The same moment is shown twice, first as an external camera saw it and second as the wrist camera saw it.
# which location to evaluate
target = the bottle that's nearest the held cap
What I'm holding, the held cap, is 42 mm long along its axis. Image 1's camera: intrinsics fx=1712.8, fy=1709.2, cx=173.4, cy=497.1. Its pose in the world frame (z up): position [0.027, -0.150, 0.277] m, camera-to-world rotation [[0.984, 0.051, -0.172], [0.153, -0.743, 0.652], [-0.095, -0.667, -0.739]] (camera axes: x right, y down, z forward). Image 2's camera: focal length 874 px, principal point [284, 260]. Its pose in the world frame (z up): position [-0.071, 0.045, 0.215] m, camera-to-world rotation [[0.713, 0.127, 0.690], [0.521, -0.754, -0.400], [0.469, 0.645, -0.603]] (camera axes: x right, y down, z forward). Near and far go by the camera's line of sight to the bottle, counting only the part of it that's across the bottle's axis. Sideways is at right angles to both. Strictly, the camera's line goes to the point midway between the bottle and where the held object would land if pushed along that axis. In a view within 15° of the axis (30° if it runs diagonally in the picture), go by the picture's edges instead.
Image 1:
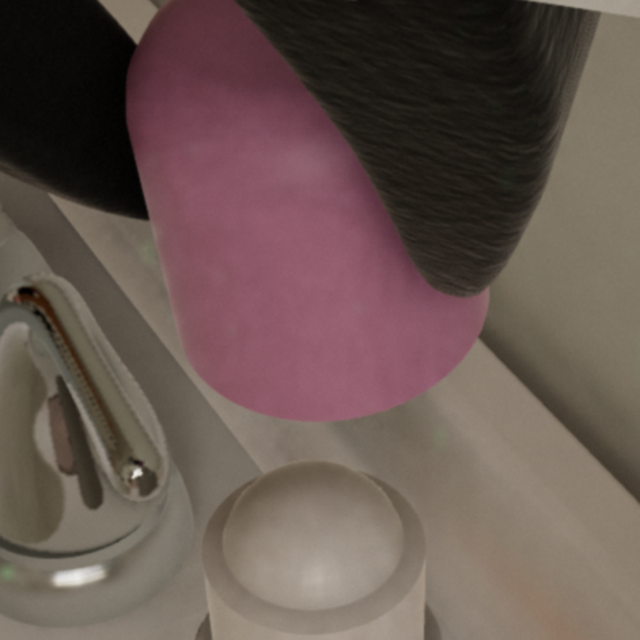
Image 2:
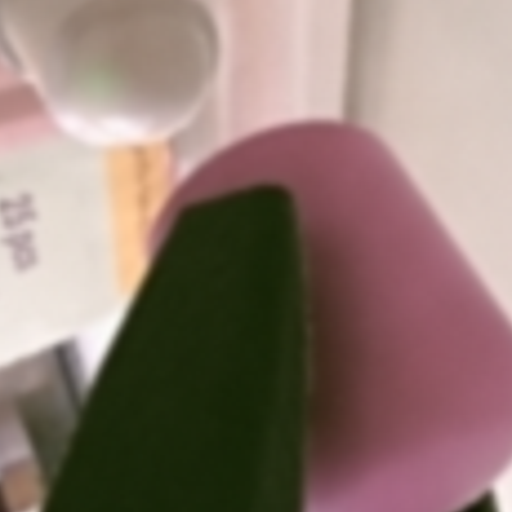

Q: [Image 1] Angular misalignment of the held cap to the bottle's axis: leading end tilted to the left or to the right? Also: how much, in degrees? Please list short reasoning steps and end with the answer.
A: Leading end at [330, 302]
30 mm back along its center line: [300, 105]
If it were straight, that would be at [323, 87]
The difference has a component of 22.9 px to the left
At about 9.62 px/mm, that's 22.9 / 9.62 = 2.4 mm
Its back end leans asin(2.4 / 30) = 5° that way, so its leading end points to the right
=> 5 degrees right

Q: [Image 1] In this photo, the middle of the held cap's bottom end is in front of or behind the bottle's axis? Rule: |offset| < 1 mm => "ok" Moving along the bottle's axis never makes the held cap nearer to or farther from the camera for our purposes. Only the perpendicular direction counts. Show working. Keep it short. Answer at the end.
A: Image 1: leading end at [330, 302], bottle at [310, 489]
Image 2: leading end at [278, 228], bottle at [162, 106]
Let g be the gap along the axis, d the offset away from image 1's camera, and s the offset to the right in image 1
s ≈ 3.6 mm
In image 1 it looks 21.9 mm out along the axis: 0.67 g + 0.74 d - 0.01 s = 21.9
In image 2 it looks 21.9 mm out along the axis: 0.65 g - 0.47 d + 0.6 s = 21.9
Solving: g = 31.3 mm, d = 1.3 mm
=> Behind

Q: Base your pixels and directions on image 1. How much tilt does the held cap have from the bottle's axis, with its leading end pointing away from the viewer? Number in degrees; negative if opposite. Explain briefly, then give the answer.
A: If it were straight, the held cap would be seen about 48° from end-on
It's seen about 44° from end-on
Its back end leans 48 - 44 = 4° toward the viewer, so its leading end points away from the viewer
=> 4
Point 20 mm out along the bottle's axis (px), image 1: [304, 380]
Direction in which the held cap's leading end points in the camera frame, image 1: [0.18, 0.60, 0.78]
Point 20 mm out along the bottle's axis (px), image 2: [217, 183]
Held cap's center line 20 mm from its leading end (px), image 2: [339, 341]
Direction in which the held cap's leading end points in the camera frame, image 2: [-0.37, -0.70, 0.61]
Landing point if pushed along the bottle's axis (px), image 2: [184, 104]
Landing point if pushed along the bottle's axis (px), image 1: [337, 482]

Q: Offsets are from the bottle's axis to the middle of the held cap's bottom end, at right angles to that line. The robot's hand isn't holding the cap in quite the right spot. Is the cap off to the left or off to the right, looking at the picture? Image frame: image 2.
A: It's off to the right.

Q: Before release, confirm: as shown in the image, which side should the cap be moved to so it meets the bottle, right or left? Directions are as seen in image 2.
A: Left
